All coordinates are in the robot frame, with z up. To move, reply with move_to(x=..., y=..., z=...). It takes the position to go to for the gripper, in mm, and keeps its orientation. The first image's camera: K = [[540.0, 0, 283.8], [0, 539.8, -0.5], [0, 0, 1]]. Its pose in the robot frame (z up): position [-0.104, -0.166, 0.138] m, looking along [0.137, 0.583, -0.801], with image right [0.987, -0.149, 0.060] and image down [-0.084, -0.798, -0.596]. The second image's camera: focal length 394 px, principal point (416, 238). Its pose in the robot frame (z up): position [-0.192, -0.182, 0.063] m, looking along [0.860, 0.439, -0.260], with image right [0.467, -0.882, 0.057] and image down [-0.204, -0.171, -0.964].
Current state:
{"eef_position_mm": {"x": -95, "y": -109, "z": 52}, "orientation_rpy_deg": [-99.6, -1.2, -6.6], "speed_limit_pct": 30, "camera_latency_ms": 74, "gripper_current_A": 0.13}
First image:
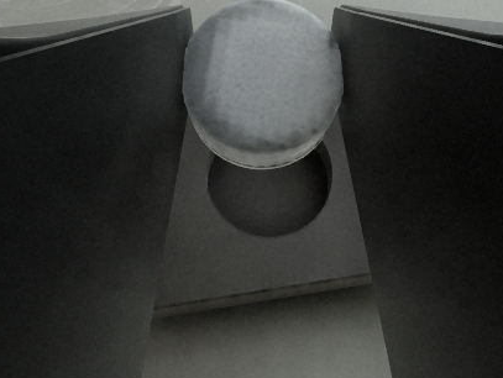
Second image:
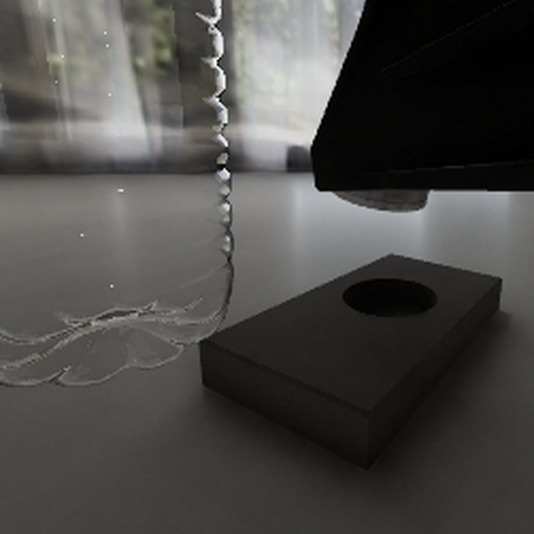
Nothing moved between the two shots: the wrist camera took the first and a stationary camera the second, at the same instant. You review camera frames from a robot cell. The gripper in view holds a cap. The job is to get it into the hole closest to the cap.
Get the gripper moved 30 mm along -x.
move_to(x=-125, y=-109, z=52)

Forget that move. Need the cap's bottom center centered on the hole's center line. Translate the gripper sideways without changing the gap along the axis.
move_to(x=-93, y=-113, z=52)
